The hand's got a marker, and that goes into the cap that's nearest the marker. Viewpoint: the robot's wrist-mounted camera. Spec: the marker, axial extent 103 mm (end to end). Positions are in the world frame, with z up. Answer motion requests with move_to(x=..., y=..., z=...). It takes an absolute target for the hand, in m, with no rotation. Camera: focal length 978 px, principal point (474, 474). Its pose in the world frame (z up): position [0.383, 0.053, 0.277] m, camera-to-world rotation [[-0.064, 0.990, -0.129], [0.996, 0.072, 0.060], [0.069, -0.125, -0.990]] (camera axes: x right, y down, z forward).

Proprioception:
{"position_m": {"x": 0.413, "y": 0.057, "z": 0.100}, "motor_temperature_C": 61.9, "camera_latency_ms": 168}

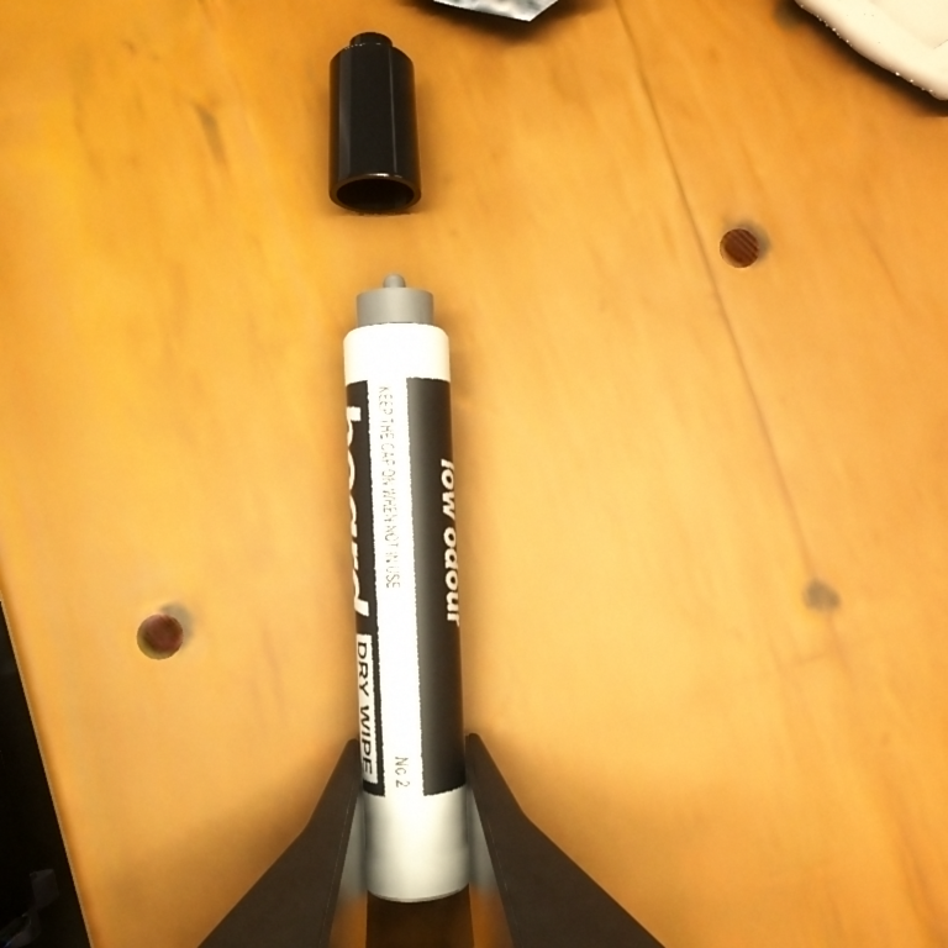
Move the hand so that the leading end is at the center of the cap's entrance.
move_to(x=0.396, y=0.052, z=0.093)
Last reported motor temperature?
61.9 C
